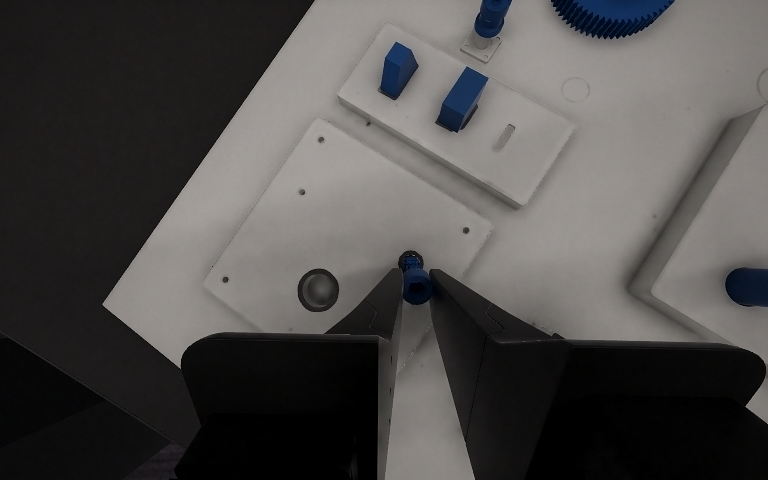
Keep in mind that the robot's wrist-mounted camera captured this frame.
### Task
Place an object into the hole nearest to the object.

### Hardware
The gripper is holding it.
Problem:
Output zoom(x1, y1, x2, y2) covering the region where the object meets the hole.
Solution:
zoom(390, 220, 490, 320)
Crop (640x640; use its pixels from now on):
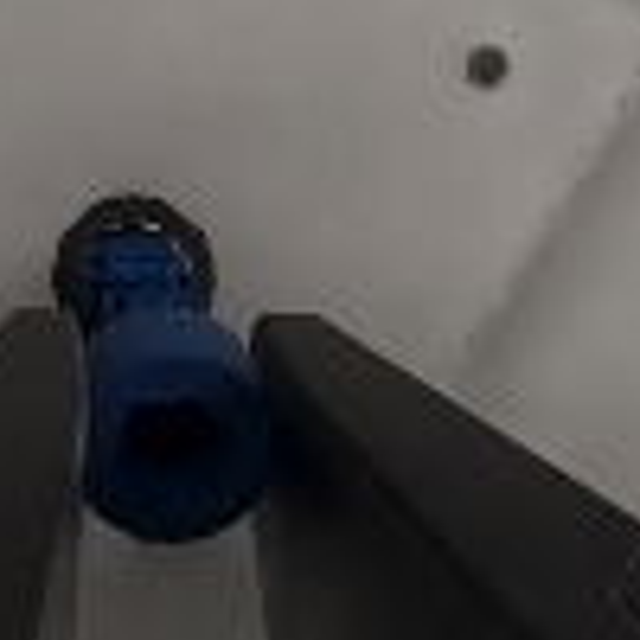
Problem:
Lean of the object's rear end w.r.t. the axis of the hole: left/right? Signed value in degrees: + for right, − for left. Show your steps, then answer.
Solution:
Leading end at (135, 281)
20 mm back along its center line: (160, 391)
If it were straight, that would be at (142, 280)
The difference has a component of 17.2 px right
At about 15.47 px/mm, that's 17.2 / 15.47 = 1.1 mm
Its rear end leans asin(1.1 / 20) = 3° that way, so its leading end points left
So: 3
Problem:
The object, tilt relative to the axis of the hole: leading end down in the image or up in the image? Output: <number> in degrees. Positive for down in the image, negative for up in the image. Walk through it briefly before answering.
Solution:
Leading end at (135, 281)
20 mm back along its center line: (160, 391)
If it were straight, that would be at (142, 280)
The difference has a component of 111.4 px down in the image
At about 15.49 px/mm, that's 111.4 / 15.49 = 7.2 mm
Its rear end leans asin(7.2 / 20) = 21° that way, so its leading end points up in the image
So: -21
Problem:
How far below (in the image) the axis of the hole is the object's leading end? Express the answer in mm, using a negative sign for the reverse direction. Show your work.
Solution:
Leading end at (135, 281), hole at (133, 277)
Gap along the axis ≈ 3.2 mm
Pushed straight in, it lands at (134, 281)
Its miss has a component of 4.5 px down in the image
Scale that way ≈ 12.8 px/mm
Offset = 4.5 / 12.8 = 0.4 mm
So: 0.4
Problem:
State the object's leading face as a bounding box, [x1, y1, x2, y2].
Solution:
[82, 231, 188, 330]
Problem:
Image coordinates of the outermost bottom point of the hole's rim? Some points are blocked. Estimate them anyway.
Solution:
(134, 334)
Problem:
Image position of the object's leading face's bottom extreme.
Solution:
(134, 331)
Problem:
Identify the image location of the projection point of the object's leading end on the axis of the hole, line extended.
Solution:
(134, 277)
